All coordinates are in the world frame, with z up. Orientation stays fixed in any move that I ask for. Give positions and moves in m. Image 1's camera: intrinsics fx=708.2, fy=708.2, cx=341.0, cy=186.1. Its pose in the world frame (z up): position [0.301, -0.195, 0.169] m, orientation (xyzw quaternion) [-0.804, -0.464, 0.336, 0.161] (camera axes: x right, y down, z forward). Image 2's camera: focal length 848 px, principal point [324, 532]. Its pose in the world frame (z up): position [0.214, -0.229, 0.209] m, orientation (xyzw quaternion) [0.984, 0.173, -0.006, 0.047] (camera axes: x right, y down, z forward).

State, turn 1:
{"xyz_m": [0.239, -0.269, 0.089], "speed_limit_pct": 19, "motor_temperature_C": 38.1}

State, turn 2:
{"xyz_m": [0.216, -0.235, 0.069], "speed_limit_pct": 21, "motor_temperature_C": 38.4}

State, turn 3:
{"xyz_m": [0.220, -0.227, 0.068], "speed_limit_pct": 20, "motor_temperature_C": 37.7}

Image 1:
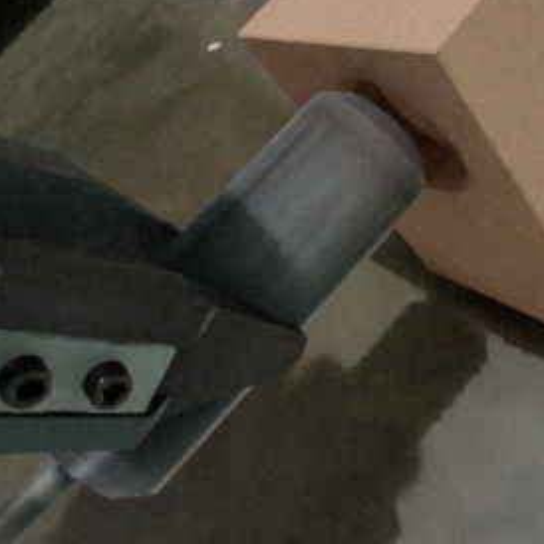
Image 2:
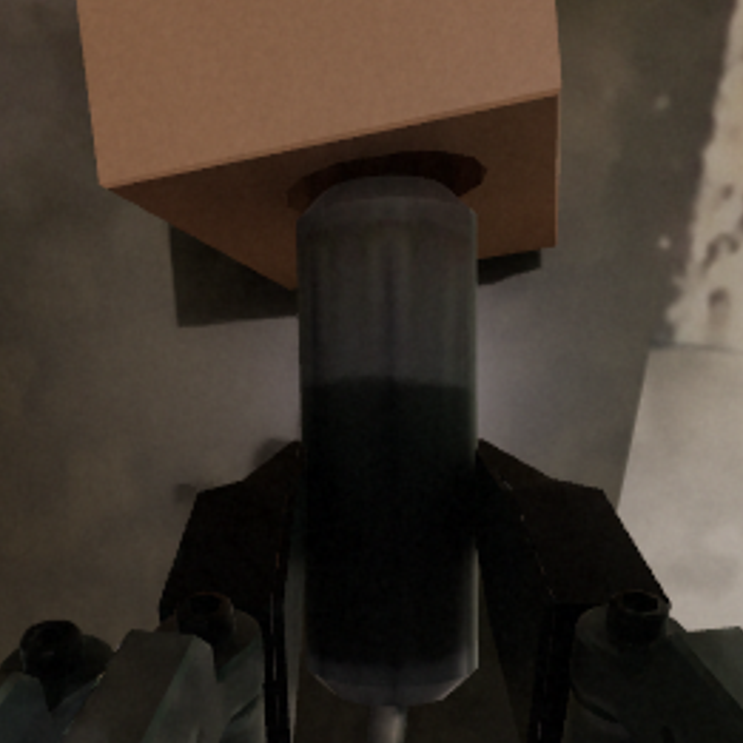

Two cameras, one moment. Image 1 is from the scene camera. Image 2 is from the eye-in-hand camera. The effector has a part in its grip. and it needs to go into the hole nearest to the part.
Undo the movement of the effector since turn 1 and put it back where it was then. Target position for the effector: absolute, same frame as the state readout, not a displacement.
[0.239, -0.269, 0.089]
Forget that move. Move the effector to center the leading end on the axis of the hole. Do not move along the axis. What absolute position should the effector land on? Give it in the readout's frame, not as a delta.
[0.220, -0.227, 0.063]
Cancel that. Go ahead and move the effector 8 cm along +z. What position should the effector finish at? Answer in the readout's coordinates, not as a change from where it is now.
[0.220, -0.227, 0.148]
